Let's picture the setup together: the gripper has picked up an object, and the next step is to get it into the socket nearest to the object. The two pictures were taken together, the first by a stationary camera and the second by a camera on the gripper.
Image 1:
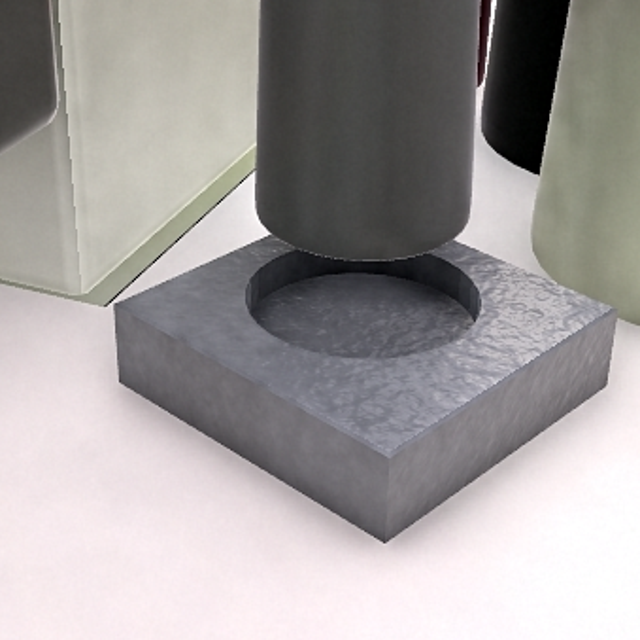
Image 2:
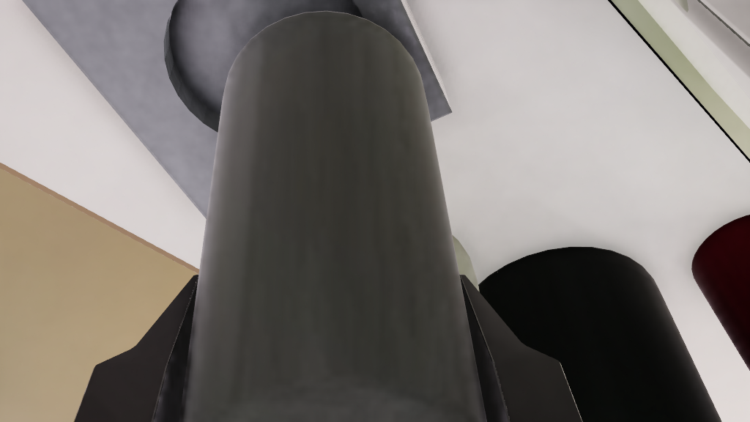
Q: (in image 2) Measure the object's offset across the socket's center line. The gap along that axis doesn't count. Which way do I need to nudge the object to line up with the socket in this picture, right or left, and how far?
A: Left, 17.6 mm
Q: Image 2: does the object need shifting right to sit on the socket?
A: no
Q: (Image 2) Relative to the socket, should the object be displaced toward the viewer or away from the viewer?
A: Toward the viewer
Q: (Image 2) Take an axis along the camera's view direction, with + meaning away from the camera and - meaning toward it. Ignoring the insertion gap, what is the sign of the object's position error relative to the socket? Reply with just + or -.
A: +
